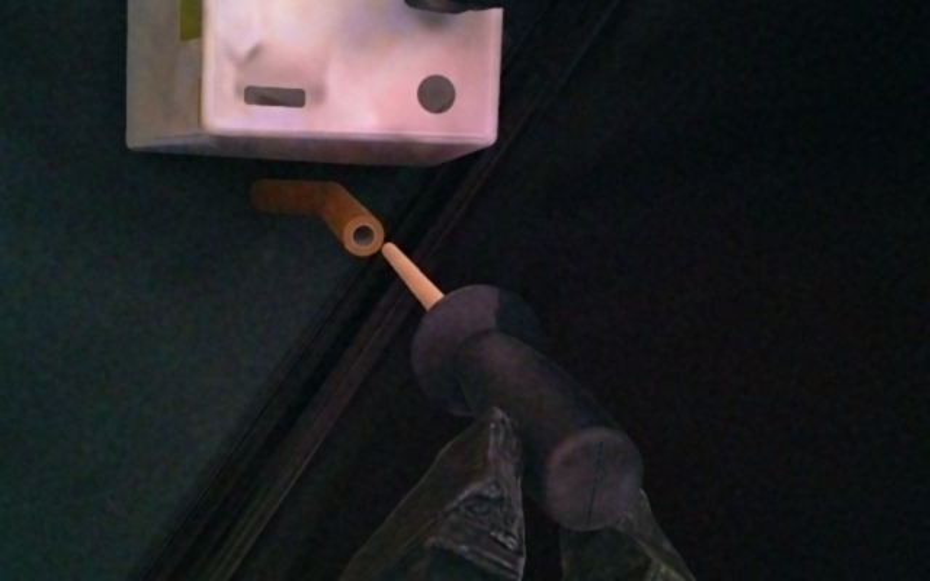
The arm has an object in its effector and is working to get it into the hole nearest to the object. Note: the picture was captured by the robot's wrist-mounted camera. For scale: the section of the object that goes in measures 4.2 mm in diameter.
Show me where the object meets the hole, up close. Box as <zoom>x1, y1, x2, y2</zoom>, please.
<zoom>300, 150, 450, 300</zoom>
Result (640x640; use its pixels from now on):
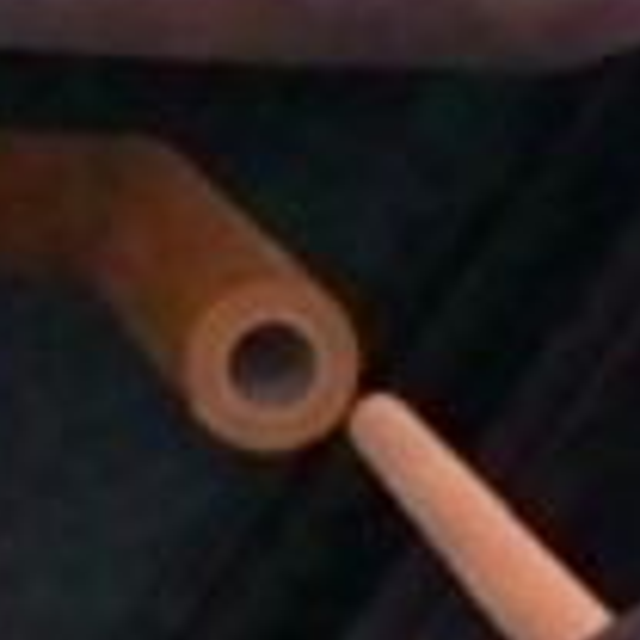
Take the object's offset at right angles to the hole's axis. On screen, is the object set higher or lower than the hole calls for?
lower
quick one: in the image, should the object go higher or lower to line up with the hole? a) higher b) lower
a
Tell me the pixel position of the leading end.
[376, 421]
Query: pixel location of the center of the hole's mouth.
[272, 365]
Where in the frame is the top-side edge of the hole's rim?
[271, 320]
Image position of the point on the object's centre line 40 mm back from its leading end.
[536, 602]
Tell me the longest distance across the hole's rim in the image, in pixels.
93 px
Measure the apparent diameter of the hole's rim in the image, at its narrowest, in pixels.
88 px
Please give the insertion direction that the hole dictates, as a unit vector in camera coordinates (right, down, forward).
[-0.28, -0.26, 0.92]
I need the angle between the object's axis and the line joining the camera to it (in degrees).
17°
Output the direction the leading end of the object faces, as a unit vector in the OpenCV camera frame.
[-0.27, -0.26, 0.93]
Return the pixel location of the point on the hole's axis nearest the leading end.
[307, 403]
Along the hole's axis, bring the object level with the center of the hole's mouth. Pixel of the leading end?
[339, 383]
